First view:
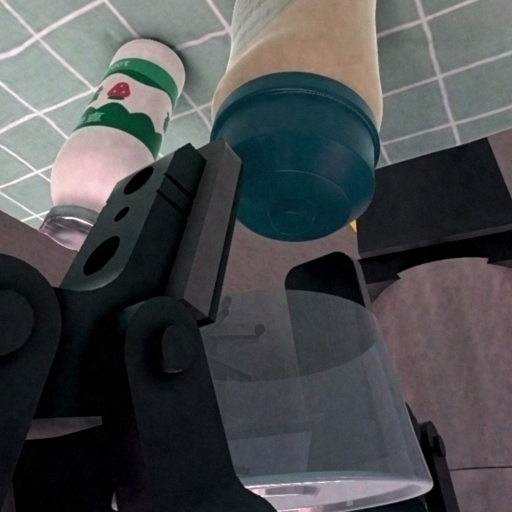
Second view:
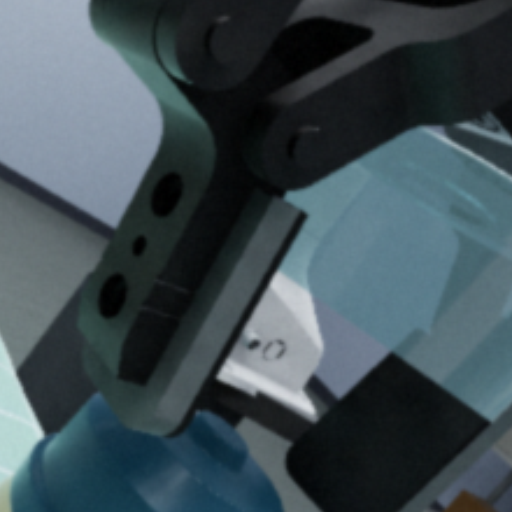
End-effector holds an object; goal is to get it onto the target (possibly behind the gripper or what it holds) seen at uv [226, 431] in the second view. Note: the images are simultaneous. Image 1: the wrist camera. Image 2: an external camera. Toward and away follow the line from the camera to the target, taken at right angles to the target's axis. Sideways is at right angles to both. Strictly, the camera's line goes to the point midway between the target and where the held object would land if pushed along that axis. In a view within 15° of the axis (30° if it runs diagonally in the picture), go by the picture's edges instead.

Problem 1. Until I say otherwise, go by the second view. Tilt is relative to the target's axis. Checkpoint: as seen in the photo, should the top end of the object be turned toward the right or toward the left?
right
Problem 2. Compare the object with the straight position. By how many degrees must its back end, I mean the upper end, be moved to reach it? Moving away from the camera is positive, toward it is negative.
-5°
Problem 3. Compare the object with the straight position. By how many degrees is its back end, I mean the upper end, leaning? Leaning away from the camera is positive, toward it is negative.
+5°
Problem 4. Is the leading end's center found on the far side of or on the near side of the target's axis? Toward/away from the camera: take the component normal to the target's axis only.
near side
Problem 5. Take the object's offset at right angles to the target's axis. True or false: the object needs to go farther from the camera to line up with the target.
True
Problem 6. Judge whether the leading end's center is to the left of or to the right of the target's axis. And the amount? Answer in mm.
3.8 mm right
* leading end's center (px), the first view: x=265, y=344
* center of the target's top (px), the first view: x=291, y=224
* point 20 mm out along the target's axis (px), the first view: x=288, y=302
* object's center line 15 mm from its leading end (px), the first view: x=266, y=428
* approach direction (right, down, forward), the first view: [0.01, -0.73, 0.68]
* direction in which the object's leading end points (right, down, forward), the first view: [-0.08, -0.72, 0.69]
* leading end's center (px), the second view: x=348, y=320
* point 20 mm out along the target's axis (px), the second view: x=299, y=341
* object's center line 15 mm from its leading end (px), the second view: x=405, y=244
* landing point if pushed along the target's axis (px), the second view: x=241, y=451
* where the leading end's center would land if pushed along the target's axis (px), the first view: x=274, y=229
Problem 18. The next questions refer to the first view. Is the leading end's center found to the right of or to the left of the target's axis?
left
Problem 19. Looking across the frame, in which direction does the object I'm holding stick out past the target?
To the left.
